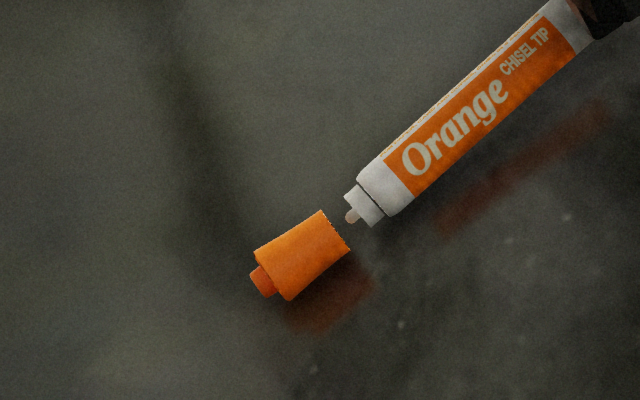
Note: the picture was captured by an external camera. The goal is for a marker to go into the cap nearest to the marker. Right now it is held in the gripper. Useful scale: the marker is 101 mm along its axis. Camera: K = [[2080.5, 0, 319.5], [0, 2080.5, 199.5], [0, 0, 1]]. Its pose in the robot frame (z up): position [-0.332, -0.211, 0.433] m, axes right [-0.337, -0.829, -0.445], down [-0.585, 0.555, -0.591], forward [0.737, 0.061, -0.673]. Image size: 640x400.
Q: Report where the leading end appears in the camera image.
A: [346, 221]
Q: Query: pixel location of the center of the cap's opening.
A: [335, 230]
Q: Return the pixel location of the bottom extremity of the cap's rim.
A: [348, 248]
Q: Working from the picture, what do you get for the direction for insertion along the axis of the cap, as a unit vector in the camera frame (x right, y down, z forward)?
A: [-0.81, 0.59, 0.01]
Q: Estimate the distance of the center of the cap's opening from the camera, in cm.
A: 61.8 cm
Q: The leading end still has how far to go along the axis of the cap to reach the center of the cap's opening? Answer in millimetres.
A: 4.2 mm
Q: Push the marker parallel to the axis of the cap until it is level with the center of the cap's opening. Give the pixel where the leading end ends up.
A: [335, 229]
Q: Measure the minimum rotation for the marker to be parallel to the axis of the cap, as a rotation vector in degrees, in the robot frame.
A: [4, 0, -4]
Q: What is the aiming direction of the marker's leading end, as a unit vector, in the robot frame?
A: [-0.13, 0.99, -0.07]
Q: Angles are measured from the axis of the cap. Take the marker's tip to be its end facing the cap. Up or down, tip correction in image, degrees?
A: Up 6°
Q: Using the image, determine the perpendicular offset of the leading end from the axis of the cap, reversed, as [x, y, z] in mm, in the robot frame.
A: [-0.3, 0.0, 0.2]
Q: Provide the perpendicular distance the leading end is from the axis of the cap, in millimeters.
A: 0.3 mm
